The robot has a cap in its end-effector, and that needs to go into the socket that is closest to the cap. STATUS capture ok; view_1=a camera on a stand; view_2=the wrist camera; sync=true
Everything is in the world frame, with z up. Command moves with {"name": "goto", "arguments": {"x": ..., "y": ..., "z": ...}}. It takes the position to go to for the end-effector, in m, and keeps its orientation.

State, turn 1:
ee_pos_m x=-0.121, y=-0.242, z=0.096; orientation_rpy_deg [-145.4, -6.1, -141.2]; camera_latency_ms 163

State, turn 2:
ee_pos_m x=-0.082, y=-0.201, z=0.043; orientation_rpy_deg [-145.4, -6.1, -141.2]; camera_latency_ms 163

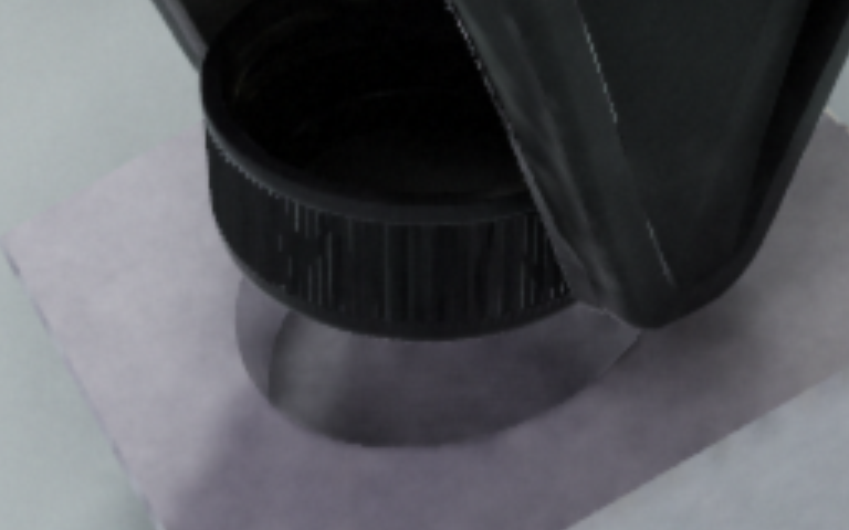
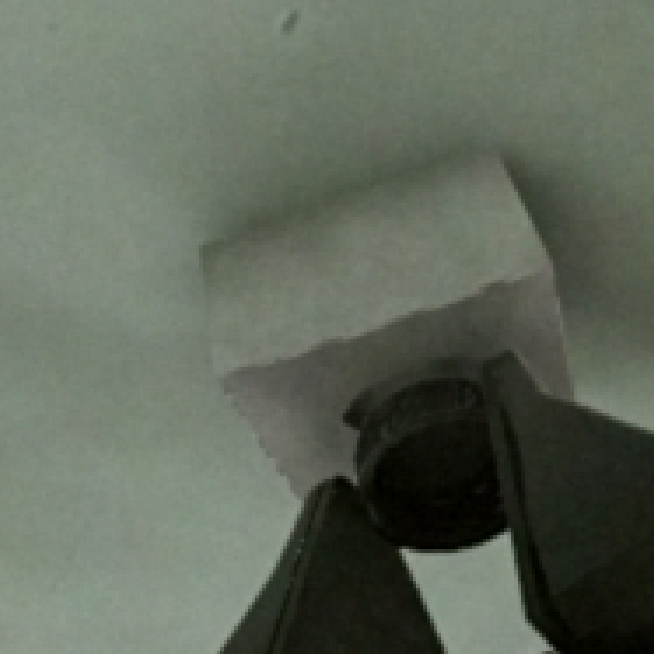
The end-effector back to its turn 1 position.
{"name": "goto", "arguments": {"x": -0.121, "y": -0.242, "z": 0.096}}

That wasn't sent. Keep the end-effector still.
{"name": "goto", "arguments": {"x": -0.082, "y": -0.201, "z": 0.043}}

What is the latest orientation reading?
[-145.4, -6.1, -141.2]

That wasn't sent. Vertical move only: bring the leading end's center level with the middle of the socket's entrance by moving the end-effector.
{"name": "goto", "arguments": {"x": -0.082, "y": -0.201, "z": 0.038}}
